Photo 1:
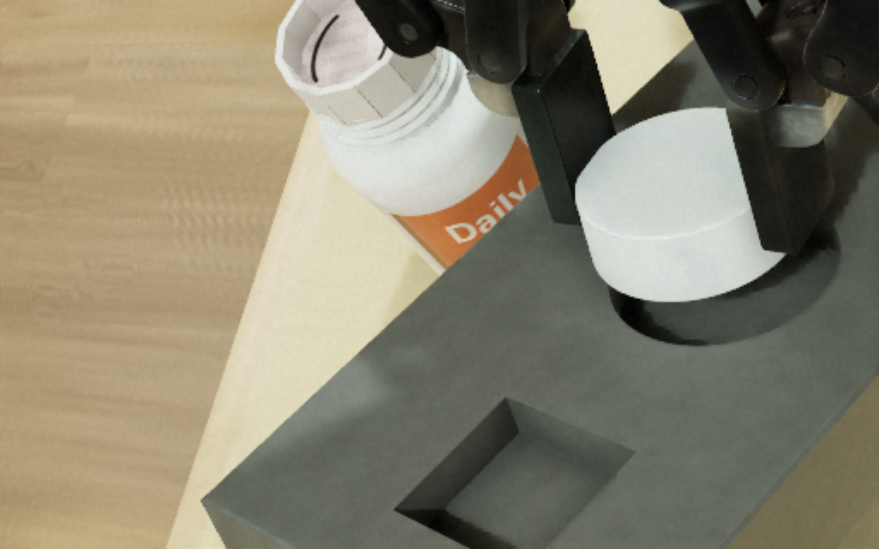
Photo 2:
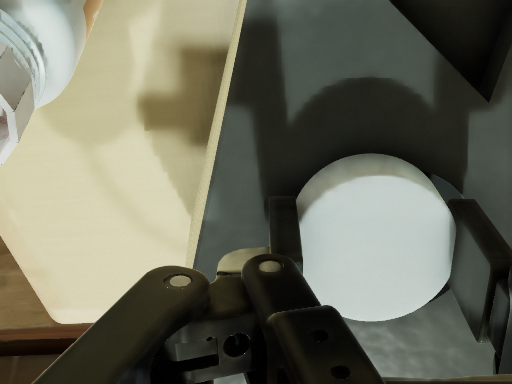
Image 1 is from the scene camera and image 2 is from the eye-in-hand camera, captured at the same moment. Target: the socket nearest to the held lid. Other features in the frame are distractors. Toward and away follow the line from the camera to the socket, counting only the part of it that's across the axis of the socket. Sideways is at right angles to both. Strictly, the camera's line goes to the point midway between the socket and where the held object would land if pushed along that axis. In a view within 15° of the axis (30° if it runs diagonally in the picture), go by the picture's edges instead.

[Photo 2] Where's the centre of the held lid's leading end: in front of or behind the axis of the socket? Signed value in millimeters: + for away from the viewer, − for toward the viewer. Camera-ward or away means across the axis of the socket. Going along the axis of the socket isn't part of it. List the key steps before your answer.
Photo 2: leading end at x=366, y=225, socket at x=393, y=243
Photo 1: leading end at x=695, y=233, socket at x=722, y=265
Let g be the gap along the axis, d the offset away from photo 2's camera, and s the offset to the right in photo 2
s ≈ -5.7 mm
In photo 2 it looks -7.5 mm out along the axis: 0.49 g + 0.87 d + 0.03 s = -7.5
In photo 1 it looks 7.8 mm out along the axis: 0.77 g - 0.62 d - 0.13 s = 7.8
Solving: g = 1.6 mm, d = -9.3 mm
Answer: -9.3
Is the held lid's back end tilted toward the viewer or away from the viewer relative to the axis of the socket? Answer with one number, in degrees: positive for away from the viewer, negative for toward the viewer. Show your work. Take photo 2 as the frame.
If it were straight, the held lid would be seen about 27° from end-on
It's seen about 26° from end-on
Its back end leans 27 - 26 = 1° toward the viewer, so its leading end points away from the viewer
Answer: -1
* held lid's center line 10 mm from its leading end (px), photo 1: x=685, y=195
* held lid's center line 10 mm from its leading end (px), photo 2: x=371, y=240
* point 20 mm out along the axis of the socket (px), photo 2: x=407, y=278
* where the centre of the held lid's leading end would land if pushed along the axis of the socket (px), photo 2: x=365, y=223
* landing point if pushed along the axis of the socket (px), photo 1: x=697, y=239
